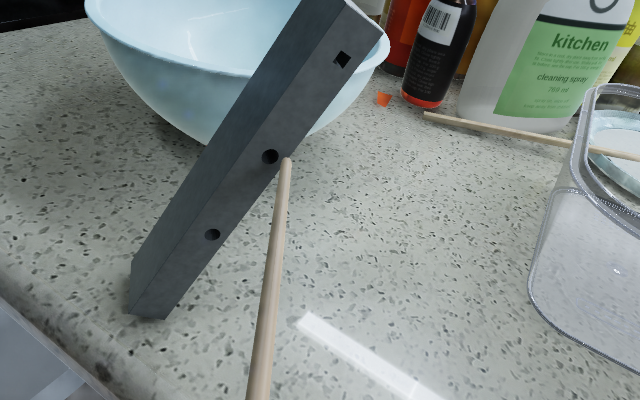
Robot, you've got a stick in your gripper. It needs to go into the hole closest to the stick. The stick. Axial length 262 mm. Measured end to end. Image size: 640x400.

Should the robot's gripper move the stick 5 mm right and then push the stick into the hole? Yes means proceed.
No. That move goes the wrong way. Tilt the stick's tail end 21° right and 12° toward the camera, pivoting on its leading end. Move the stick 5 mm left. Then slide it straight in.

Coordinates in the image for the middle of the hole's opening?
(270, 156)

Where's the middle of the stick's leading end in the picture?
(286, 158)

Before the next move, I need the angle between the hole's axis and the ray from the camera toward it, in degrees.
36°

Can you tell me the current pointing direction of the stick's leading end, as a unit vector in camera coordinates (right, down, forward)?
[0.05, -0.84, 0.55]

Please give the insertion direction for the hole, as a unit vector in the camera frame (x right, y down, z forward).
[-0.27, -0.64, 0.72]

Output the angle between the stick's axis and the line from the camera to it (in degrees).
52°

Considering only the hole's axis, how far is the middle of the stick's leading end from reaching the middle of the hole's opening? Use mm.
5 mm

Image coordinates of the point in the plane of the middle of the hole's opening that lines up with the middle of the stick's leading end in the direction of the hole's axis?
(283, 150)

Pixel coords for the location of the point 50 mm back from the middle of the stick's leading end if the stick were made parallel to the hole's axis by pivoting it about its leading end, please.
(329, 273)
